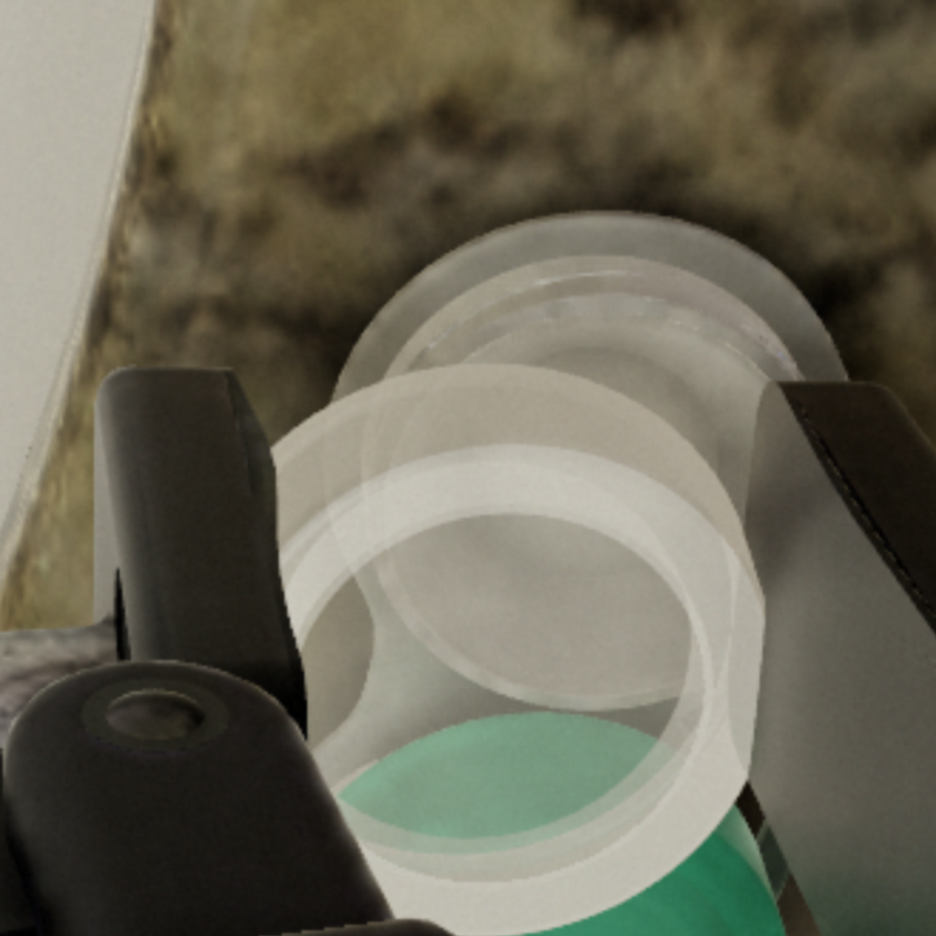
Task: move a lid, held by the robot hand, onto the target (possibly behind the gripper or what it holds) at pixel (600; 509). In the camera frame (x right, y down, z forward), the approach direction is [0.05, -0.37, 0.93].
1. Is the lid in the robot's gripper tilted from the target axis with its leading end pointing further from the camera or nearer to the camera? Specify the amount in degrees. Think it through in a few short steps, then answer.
If it were straight, the lid would be seen about 29° from end-on
It's seen about 29° from end-on
Its tail end leans 29 - 29 = 0°
Answer: 0°
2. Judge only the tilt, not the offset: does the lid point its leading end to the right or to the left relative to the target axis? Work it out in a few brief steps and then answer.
Leading end at [470, 624]
10 mm back along its center line: [500, 712]
If it were straight, that would be at [484, 717]
The difference has a component of 16.6 px to the right
At about 19.04 px/mm, that's 16.6 / 19.04 = 0.9 mm
Its tail end leans asin(0.9 / 10) = 5° that way, so its leading end points to the left
Answer: Left
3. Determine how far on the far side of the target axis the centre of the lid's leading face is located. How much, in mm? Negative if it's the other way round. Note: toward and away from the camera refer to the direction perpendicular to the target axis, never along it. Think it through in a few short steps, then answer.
Leading end at [470, 624], target at [600, 509]
Gap along the axis ≈ 8.8 mm
Pushed straight on, it lands at [458, 550]
Its miss has a component of 14.1 px further from the camera
Scale that way ≈ 15.34 px/mm
Offset = 14.1 / 15.34 = 0.9 mm
Answer: 0.9
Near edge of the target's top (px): [559, 298]
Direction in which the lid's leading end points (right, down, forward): [-0.03, -0.34, 0.94]
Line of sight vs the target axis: 28°
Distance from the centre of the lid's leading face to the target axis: 8.5 mm
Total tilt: 5°
